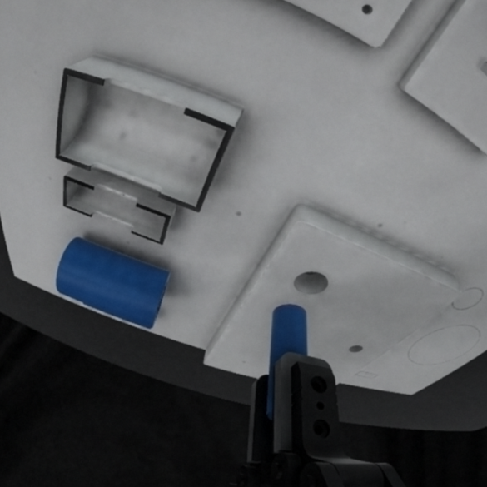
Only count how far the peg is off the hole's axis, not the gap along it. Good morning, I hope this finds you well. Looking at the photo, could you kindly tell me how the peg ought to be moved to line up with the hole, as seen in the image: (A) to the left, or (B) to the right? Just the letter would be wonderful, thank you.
B
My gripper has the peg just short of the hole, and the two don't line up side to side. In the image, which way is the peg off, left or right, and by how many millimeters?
Left, 10 mm
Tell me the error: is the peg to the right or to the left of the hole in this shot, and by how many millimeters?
To the left, 10 millimeters
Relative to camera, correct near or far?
Near
